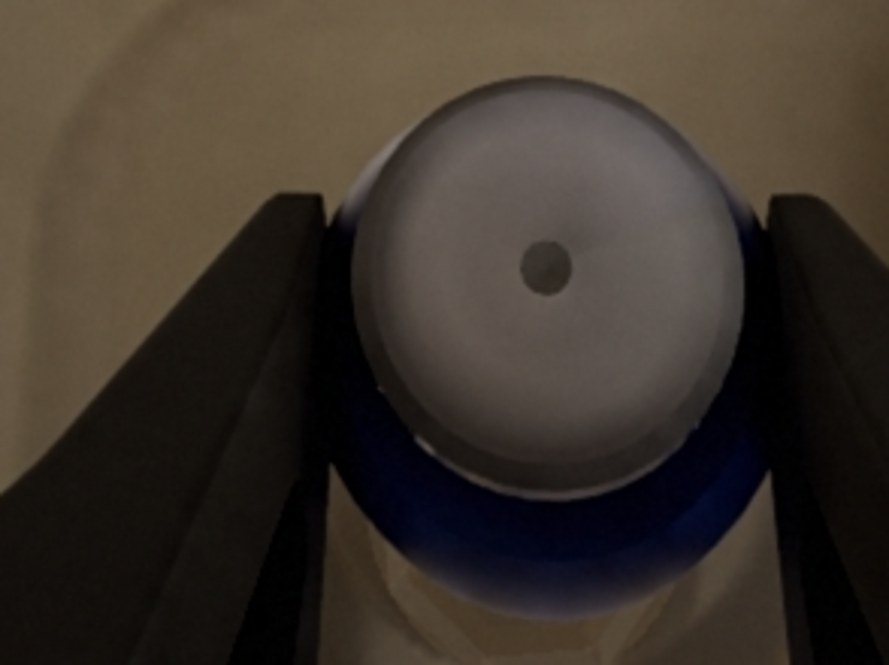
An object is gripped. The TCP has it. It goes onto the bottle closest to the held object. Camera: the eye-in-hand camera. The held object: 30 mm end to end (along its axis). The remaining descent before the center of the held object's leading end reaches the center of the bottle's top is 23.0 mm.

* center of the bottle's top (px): (526, 511)
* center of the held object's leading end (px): (547, 366)
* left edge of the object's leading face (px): (327, 365)
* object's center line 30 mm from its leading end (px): (546, 268)
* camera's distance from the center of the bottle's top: 14.9 cm
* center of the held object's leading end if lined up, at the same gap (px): (522, 551)
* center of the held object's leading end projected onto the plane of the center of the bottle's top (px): (547, 355)

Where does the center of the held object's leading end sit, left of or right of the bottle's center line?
right

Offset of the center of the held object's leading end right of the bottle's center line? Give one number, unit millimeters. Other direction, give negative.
1.7

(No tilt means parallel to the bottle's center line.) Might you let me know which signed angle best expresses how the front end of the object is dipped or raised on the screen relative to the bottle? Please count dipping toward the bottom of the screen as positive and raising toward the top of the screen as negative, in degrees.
+9.6°

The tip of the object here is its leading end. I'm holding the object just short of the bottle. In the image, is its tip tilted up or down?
Down

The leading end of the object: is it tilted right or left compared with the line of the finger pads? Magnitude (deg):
right, 0.1°

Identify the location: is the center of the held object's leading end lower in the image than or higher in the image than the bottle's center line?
higher

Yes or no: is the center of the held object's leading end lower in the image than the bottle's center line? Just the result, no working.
no
